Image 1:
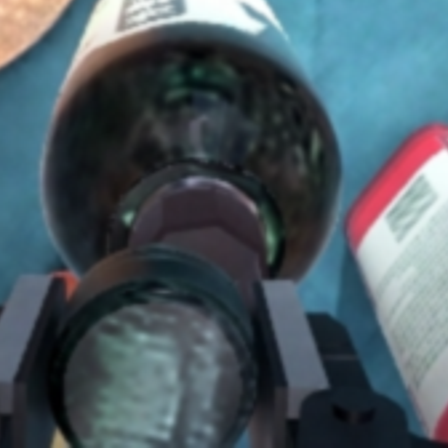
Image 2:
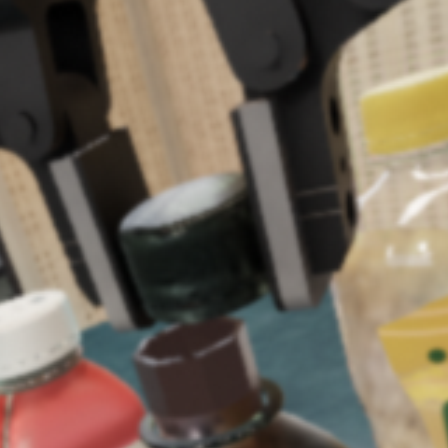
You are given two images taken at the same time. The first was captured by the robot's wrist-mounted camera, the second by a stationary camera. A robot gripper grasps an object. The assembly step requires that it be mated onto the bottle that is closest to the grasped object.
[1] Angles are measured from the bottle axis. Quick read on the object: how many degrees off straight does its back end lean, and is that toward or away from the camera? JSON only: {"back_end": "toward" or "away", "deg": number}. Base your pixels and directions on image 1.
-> {"back_end": "toward", "deg": 7}

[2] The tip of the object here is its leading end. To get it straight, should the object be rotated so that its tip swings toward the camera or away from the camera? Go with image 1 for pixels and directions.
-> Toward the camera

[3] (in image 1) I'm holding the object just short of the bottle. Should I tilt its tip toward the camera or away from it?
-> Toward the camera.

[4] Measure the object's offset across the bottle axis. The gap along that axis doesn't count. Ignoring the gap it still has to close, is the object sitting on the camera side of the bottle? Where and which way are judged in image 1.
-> No

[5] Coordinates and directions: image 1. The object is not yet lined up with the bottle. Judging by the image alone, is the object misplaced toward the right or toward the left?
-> Toward the left
